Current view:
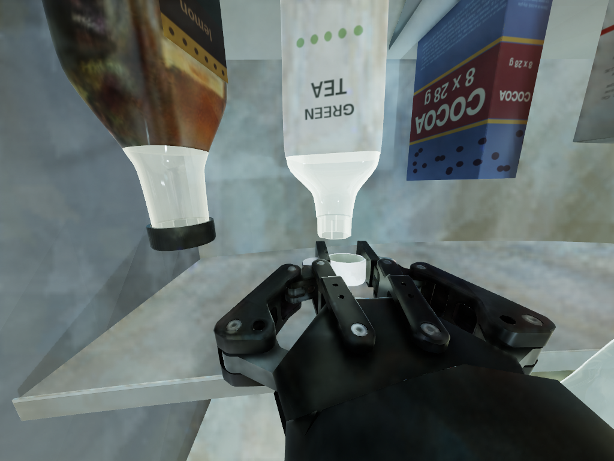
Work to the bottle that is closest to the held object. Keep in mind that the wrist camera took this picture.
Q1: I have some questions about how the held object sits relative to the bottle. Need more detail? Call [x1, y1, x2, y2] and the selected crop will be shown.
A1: [270, 210, 390, 330]
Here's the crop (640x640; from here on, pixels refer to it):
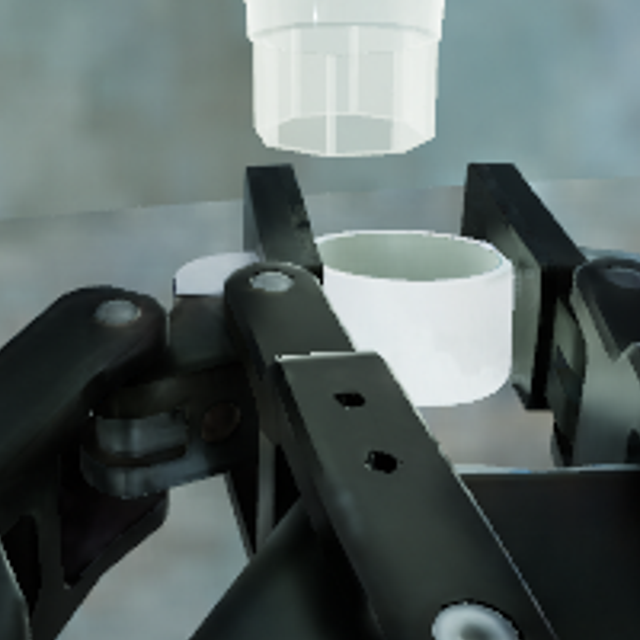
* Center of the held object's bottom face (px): (403, 254)
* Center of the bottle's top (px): (342, 132)
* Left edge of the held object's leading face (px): (296, 250)
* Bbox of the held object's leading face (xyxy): [296, 230, 514, 284]
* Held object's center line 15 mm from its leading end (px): (401, 356)
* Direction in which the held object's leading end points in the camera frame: [-0.01, -0.99, -0.12]
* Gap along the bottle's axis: 17.6 mm
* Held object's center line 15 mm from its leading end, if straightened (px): (400, 351)
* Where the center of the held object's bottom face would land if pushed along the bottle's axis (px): (406, 135)
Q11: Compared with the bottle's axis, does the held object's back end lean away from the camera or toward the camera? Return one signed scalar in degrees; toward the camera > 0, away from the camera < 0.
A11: 7
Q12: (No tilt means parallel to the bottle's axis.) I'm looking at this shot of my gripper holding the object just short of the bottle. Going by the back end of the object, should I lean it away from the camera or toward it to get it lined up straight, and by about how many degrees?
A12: Away from the camera, 7°
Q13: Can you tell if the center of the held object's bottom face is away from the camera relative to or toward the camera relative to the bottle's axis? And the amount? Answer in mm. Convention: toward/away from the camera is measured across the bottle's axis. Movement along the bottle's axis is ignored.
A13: Toward, 0.6 mm
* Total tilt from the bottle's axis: 7 degrees
